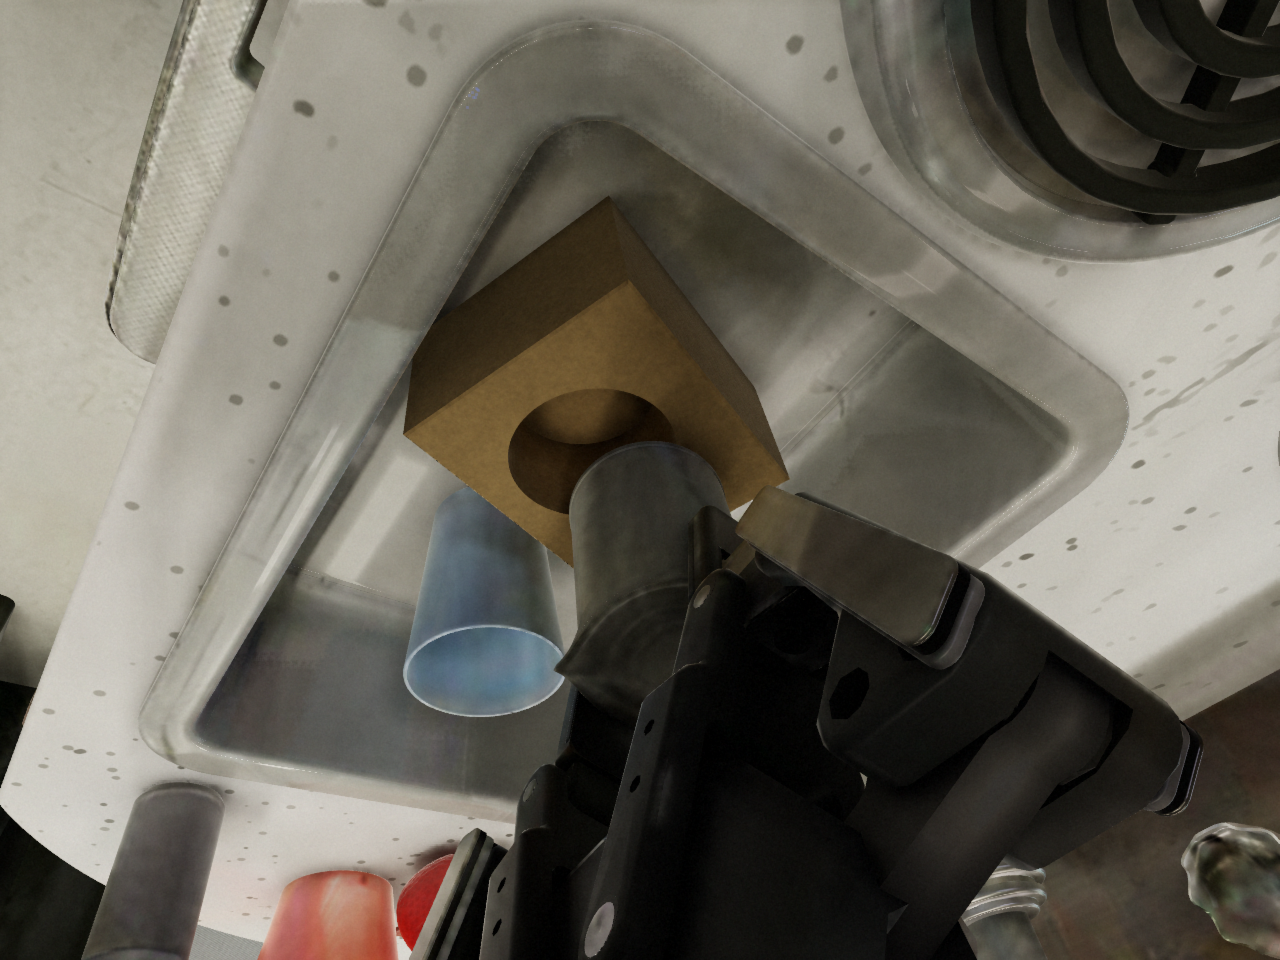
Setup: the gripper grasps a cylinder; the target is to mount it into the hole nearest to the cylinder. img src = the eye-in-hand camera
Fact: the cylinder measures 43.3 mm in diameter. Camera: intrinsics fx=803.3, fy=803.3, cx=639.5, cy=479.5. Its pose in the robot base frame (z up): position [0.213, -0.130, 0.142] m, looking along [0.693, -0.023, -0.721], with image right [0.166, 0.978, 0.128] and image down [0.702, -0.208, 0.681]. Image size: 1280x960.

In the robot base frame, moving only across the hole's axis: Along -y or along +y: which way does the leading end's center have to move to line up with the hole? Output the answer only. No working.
-y
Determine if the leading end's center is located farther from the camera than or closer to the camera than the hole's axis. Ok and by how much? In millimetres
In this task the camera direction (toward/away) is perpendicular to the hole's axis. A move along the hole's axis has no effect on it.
farther, 15 mm
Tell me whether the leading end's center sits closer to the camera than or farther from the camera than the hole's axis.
farther
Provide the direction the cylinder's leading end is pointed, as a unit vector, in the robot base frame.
[0.24, -0.01, -0.97]
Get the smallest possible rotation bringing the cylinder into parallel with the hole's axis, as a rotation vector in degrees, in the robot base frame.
[1, 14, 0]
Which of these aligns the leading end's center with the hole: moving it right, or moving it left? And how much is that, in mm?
left, 12 mm
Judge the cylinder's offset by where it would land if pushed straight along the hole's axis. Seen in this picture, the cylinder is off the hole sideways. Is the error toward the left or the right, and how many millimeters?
Toward the right, 12 mm
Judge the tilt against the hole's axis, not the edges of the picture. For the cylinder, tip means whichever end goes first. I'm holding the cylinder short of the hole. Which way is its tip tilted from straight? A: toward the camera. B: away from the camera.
B
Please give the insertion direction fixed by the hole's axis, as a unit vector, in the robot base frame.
[0.00, 0.00, -1.00]
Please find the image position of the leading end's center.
(647, 510)
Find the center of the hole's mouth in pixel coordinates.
(593, 456)
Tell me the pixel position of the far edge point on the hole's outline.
(604, 514)
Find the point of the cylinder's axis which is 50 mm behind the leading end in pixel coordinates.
(671, 628)
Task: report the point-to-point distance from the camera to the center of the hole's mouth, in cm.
21.9 cm
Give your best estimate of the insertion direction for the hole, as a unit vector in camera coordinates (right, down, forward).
[-0.13, -0.68, 0.72]
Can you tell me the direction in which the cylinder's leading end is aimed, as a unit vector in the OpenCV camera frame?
[-0.10, -0.49, 0.86]
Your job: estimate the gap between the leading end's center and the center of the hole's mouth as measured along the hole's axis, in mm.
9 mm
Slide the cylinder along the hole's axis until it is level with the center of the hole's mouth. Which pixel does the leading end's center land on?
(643, 488)
